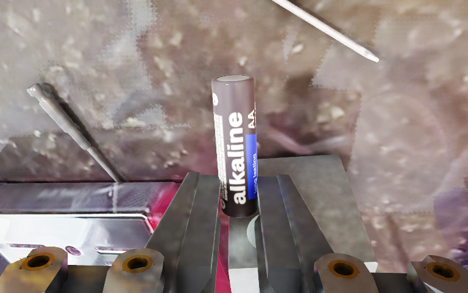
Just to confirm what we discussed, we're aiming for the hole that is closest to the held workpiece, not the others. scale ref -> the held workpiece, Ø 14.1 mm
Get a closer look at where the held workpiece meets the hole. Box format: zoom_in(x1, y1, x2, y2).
zoom_in(80, 33, 340, 293)
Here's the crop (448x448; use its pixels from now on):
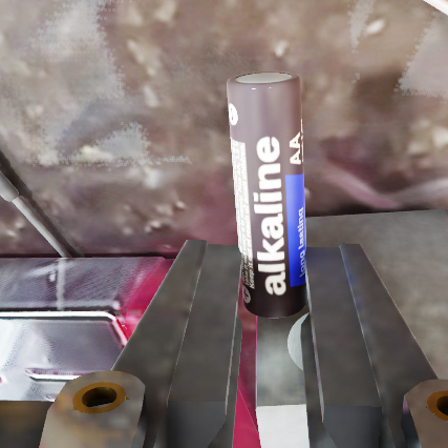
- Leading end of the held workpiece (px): (276, 307)
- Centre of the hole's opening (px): (331, 341)
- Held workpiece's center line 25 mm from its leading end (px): (270, 200)
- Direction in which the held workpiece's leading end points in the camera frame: [0.05, 0.93, 0.36]
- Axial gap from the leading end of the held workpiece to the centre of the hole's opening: 9.1 mm
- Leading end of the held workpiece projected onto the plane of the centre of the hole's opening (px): (278, 333)
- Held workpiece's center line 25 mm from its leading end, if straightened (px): (267, 221)
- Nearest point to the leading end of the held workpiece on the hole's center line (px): (331, 315)
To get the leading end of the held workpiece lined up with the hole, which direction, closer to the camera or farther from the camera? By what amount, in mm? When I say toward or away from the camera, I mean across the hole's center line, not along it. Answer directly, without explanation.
2.9 mm closer
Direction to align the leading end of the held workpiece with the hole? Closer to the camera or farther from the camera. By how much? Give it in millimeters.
2.9 mm closer
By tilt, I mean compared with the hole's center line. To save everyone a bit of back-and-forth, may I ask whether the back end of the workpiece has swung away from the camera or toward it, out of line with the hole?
Away
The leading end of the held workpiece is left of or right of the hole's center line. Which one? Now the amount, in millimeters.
11.8 mm left
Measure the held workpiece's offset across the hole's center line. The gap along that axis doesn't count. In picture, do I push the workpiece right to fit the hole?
Yes
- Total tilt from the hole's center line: 18 degrees
